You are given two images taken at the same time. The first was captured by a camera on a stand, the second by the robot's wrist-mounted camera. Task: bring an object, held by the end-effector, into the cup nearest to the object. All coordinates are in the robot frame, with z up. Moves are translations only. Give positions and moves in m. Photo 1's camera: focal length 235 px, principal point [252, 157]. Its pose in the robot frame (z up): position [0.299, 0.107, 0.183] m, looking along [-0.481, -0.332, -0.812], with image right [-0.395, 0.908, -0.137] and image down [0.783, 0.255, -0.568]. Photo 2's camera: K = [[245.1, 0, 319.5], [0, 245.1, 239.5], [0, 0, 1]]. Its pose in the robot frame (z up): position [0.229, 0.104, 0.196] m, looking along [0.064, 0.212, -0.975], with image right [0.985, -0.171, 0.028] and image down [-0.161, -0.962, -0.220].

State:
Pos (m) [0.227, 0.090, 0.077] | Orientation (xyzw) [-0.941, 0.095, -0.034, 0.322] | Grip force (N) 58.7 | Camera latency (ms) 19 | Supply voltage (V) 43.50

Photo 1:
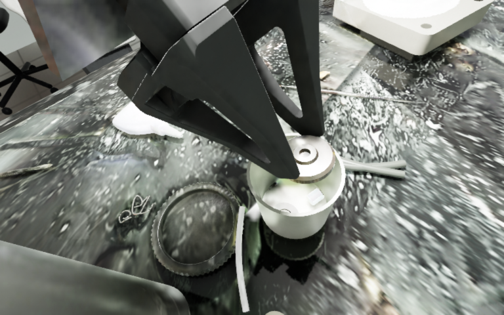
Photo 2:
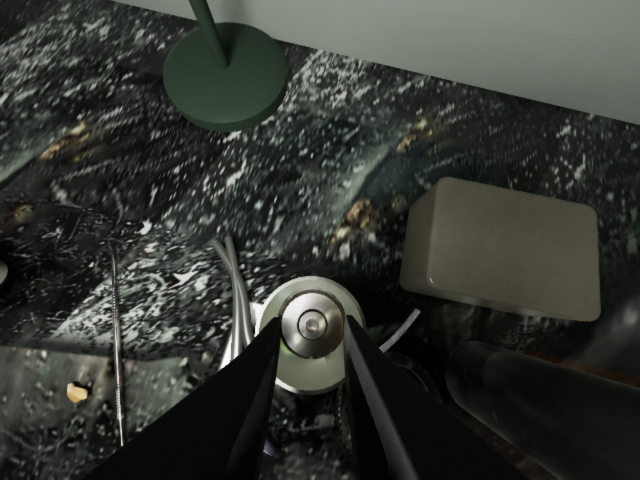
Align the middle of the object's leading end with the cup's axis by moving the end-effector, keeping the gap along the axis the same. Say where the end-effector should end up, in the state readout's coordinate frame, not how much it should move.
[0.225, 0.083, 0.077]
